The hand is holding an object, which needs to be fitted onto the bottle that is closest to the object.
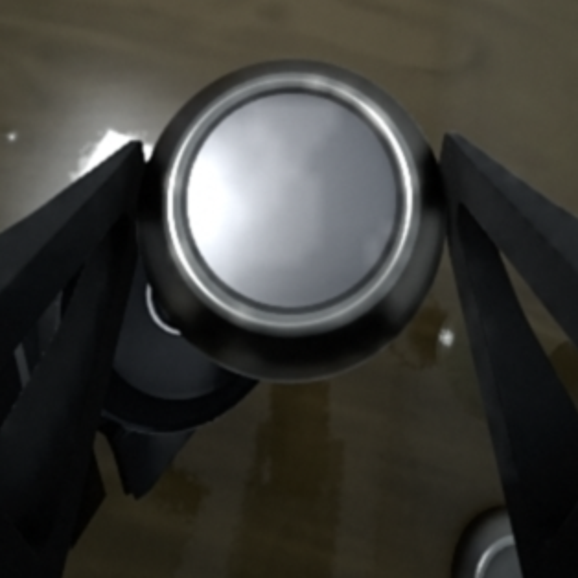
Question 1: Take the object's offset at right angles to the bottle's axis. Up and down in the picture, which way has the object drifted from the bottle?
Up

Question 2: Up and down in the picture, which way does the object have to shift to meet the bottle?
Down

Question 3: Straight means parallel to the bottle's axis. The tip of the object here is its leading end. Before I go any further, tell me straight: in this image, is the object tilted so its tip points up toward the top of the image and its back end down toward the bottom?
No

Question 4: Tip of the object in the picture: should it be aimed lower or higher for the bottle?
higher

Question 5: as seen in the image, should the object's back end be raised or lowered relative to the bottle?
it should be lowered.

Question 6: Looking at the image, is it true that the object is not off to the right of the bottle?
No

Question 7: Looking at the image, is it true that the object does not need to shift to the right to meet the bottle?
Yes

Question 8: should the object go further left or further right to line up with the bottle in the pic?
further left
